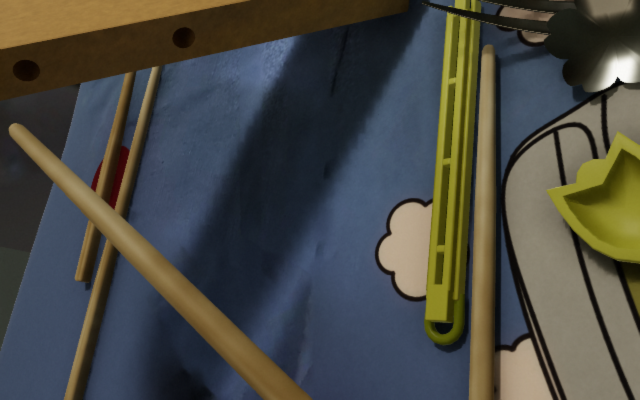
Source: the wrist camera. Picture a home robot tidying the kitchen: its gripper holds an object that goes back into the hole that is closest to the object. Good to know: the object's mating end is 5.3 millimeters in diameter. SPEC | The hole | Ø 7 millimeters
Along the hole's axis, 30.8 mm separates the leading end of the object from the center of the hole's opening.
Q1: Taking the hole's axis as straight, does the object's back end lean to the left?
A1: no
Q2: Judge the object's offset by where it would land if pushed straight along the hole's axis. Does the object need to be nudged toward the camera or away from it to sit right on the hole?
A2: Away from it
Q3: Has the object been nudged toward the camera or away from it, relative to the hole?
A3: Toward it
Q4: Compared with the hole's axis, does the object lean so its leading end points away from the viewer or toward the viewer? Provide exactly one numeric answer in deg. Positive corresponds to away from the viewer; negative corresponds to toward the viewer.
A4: -1
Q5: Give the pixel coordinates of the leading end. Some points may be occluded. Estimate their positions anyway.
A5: [14, 128]
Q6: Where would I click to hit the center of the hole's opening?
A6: [26, 70]
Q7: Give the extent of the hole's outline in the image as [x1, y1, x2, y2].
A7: [12, 59, 40, 81]
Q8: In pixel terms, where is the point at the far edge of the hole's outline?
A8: [27, 81]
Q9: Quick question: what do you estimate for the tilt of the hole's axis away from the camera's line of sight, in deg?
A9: 31°
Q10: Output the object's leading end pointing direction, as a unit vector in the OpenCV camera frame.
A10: [-0.73, -0.57, 0.38]
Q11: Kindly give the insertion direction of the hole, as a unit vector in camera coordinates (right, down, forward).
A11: [-0.40, -0.66, 0.63]
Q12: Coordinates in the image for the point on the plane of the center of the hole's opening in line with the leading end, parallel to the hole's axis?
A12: [6, 64]
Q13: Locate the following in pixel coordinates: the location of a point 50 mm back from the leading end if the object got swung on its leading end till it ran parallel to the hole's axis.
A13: [32, 279]
